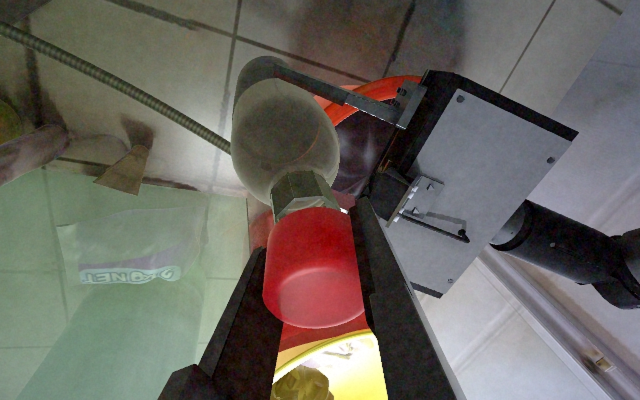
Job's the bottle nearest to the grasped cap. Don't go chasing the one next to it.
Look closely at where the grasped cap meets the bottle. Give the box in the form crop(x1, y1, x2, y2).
crop(220, 120, 420, 320)
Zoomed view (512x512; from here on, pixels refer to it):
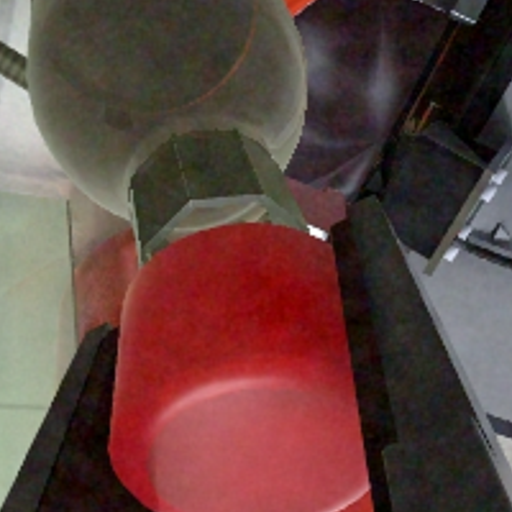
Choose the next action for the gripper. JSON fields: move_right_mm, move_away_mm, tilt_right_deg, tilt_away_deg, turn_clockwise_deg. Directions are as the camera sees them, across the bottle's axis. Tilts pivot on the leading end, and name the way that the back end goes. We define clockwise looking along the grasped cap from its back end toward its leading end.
{"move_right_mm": -0.5, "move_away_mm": 1.4, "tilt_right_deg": 9, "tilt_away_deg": -1, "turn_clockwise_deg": 0}
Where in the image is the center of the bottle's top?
(227, 267)
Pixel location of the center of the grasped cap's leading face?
(244, 309)
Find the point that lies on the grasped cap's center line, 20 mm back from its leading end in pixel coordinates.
(256, 438)
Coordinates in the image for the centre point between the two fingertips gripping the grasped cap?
(252, 317)
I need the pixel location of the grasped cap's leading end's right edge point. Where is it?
(359, 284)
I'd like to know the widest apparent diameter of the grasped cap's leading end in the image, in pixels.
233 px
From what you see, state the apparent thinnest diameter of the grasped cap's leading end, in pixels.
170 px
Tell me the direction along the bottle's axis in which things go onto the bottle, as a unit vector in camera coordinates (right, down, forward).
[-0.22, -0.53, 0.82]
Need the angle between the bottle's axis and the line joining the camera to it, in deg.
39°
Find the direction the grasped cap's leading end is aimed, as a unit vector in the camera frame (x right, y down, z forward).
[-0.08, -0.58, 0.81]
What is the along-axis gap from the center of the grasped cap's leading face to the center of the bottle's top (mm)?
11.1 mm
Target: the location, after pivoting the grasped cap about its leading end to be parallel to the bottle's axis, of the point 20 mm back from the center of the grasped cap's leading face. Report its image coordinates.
(282, 429)
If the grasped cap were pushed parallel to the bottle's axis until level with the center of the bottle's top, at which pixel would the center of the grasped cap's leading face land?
(228, 259)
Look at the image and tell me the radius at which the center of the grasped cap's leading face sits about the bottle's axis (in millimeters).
1.5 mm
